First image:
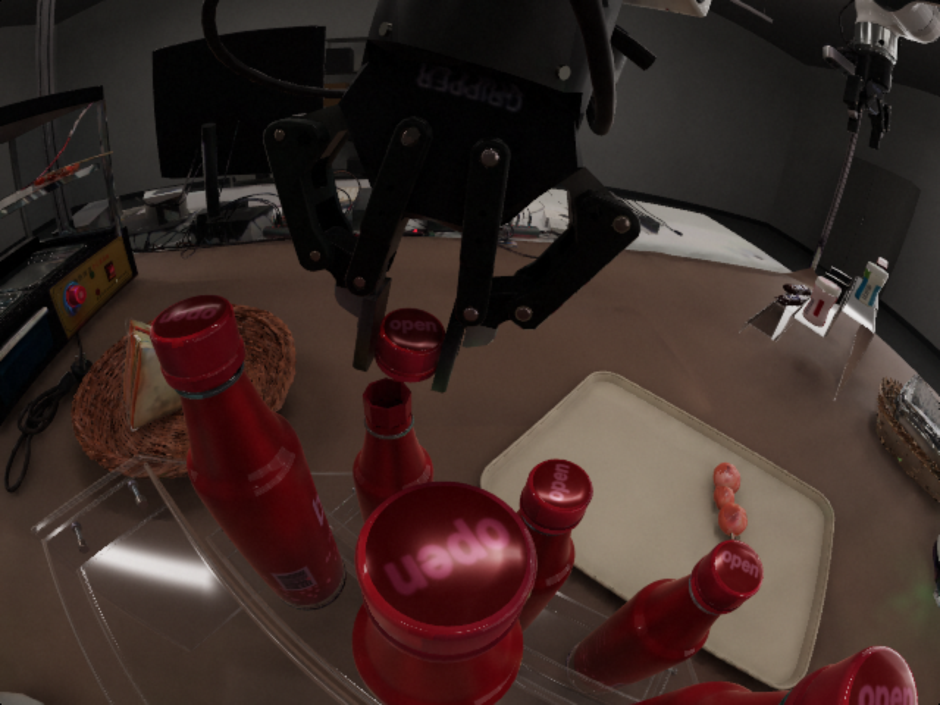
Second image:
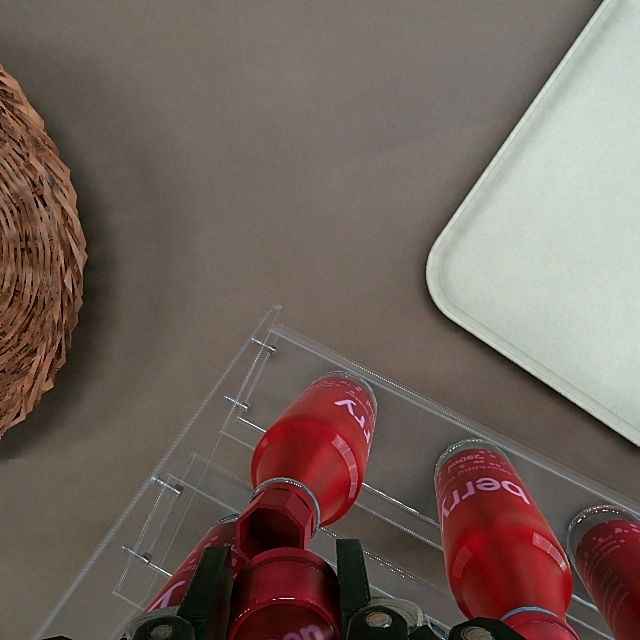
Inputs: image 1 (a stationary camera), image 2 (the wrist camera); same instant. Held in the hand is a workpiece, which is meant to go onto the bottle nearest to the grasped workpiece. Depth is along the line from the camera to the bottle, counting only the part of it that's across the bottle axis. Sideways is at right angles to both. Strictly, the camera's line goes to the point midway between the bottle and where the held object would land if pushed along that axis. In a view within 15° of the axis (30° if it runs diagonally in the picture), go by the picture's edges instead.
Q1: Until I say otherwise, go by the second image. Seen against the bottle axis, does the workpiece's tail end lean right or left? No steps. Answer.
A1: Right
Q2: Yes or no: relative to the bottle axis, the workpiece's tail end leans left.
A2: No
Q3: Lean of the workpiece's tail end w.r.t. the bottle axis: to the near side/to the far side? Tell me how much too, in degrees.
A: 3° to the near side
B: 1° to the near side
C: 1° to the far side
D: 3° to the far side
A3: D
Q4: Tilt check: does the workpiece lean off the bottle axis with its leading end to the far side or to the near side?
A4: Near side
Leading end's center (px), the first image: [407, 356]
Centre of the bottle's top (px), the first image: [386, 393]
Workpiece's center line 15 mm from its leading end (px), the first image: [412, 332]
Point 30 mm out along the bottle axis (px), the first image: [384, 343]
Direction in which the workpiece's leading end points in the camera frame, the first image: [-0.25, 0.67, 0.70]
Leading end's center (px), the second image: [286, 596]
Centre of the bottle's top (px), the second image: [269, 538]
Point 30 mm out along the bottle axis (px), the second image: [240, 591]
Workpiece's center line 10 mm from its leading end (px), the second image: [285, 624]
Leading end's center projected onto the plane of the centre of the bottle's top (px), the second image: [305, 548]
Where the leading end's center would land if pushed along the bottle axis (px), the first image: [408, 400]
